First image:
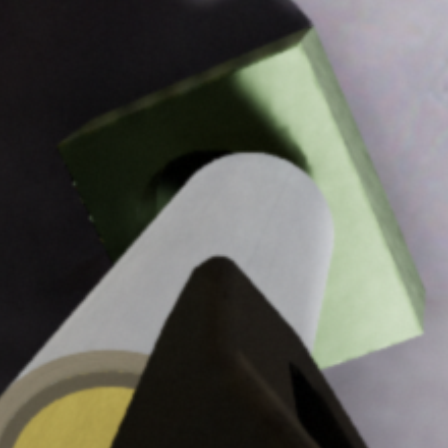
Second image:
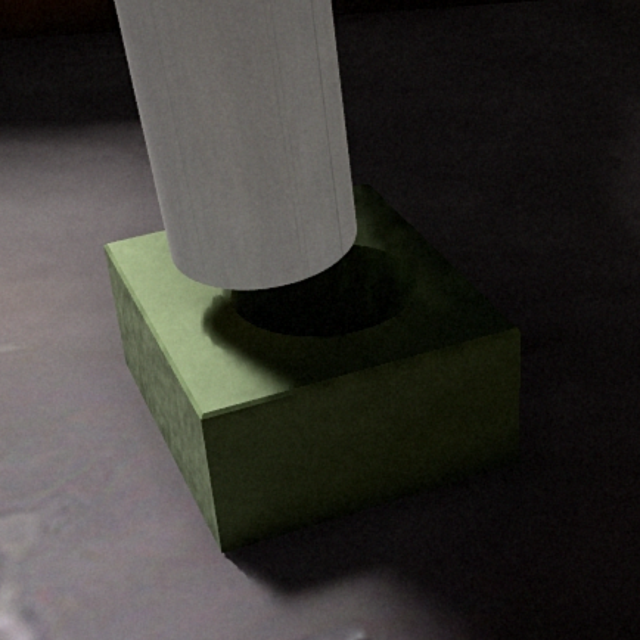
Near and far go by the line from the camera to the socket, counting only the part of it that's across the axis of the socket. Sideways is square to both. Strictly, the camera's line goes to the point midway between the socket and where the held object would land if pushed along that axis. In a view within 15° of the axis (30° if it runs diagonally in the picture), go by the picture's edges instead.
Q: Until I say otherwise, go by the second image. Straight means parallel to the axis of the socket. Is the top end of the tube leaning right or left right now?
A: Left
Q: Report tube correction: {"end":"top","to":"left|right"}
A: {"end":"top","to":"right"}
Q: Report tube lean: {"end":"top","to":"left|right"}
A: {"end":"top","to":"left"}
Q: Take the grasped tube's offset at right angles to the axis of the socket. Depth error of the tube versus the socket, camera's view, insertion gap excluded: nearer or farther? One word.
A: nearer
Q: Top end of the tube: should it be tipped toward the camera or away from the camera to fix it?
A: away
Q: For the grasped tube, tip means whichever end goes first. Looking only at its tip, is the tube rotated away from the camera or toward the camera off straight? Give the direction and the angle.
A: Away from the camera, 3.6°
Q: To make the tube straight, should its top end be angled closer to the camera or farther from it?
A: It should be angled farther from the camera.
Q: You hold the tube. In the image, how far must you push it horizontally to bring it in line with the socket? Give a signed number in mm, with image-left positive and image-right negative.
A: -8.7 mm
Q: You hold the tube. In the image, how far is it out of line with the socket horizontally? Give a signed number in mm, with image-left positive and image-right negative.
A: +8.7 mm
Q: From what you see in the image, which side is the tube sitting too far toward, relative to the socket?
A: The left
